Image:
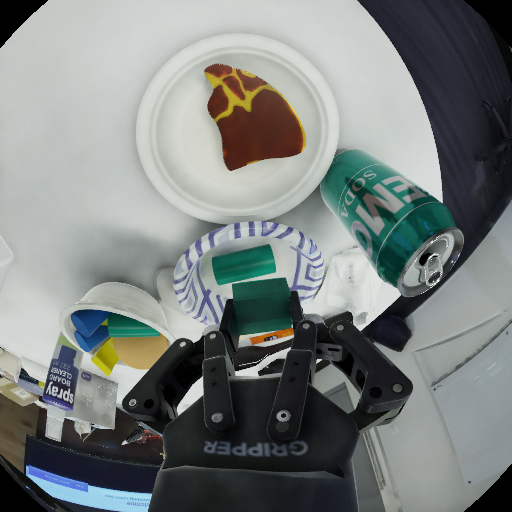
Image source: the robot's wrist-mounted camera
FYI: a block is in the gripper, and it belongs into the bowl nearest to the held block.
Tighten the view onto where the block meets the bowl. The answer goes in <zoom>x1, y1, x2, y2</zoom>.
<zoom>90, 110, 400, 420</zoom>
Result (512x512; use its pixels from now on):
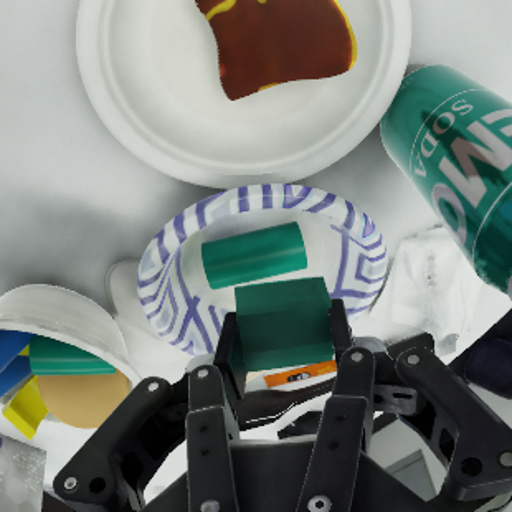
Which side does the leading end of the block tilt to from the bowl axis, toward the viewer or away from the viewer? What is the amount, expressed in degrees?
away, 1°
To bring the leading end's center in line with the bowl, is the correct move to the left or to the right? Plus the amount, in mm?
left, 5 mm
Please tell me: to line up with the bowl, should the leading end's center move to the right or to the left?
left
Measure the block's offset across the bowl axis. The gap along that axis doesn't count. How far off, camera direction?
28 mm too close to the camera.
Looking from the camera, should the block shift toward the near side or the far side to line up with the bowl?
Far side
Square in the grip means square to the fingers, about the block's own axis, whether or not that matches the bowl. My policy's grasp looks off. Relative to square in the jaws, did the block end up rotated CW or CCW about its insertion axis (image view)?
CW
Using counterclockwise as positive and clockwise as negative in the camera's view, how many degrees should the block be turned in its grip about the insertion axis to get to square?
+9°
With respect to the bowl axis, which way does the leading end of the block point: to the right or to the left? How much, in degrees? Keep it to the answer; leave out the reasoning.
right, 1°
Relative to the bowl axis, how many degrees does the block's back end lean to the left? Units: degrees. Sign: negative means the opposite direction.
+1
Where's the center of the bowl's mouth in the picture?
[267, 296]
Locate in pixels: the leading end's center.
[276, 292]
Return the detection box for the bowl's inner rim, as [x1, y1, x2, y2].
[158, 208, 371, 354]
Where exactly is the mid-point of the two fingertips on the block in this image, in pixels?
[286, 319]
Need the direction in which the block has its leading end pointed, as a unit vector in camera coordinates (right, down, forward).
[-0.14, -0.64, 0.75]
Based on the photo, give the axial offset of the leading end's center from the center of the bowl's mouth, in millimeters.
22 mm
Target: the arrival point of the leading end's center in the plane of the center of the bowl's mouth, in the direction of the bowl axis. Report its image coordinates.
[270, 261]
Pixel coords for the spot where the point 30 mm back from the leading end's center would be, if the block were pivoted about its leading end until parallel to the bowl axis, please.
[287, 341]
